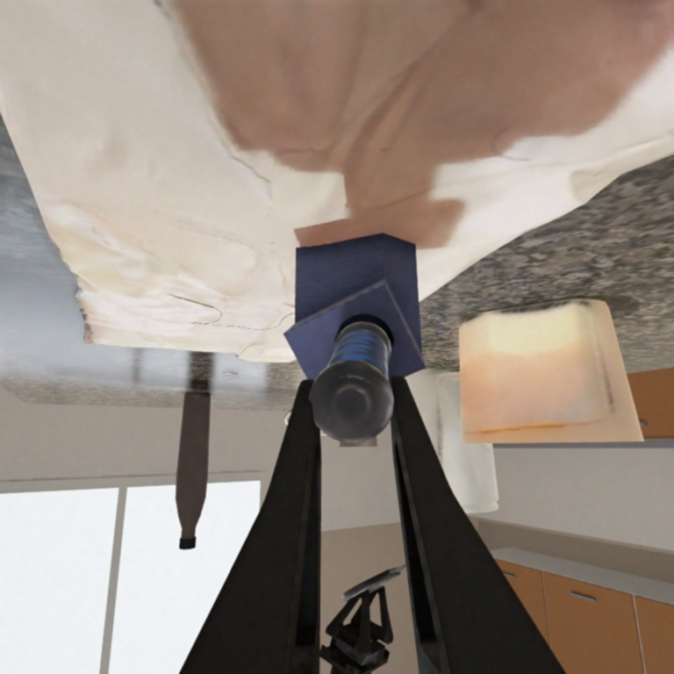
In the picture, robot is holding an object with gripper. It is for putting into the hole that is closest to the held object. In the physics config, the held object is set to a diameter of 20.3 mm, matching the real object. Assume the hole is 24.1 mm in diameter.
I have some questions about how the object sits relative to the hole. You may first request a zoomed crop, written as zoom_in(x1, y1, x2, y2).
zoom_in(290, 280, 450, 440)
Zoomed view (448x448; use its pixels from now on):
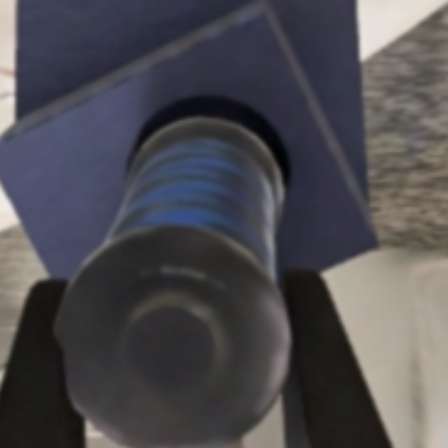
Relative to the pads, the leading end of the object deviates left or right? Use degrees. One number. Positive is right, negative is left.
5
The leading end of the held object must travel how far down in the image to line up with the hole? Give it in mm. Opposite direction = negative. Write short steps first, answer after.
Leading end at (204, 192), hole at (207, 177)
Gap along the axis ≈ 17.1 mm
Pushed straight in, it lands at (212, 163)
Its miss has a component of 14.1 px up in the image
Scale that way ≈ 6.71 px/mm
Offset = 14.1 / 6.71 = 2.1 mm
Answer: 2.1
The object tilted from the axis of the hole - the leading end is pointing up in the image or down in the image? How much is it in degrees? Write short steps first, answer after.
Leading end at (204, 192)
50 mm back along its center line: (176, 319)
If it were straight, that would be at (169, 328)
The difference has a component of 10.0 px up in the image
At about 10.33 px/mm, that's 10.0 / 10.33 = 1.0 mm
Its back end leans asin(1.0 / 50) = 1° that way, so its leading end points down in the image
Answer: 1° down
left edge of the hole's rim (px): (125, 174)
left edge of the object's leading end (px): (127, 190)
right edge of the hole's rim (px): (291, 179)
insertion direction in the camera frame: [0.12, -0.22, 0.97]
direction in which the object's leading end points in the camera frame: [0.11, -0.20, 0.97]
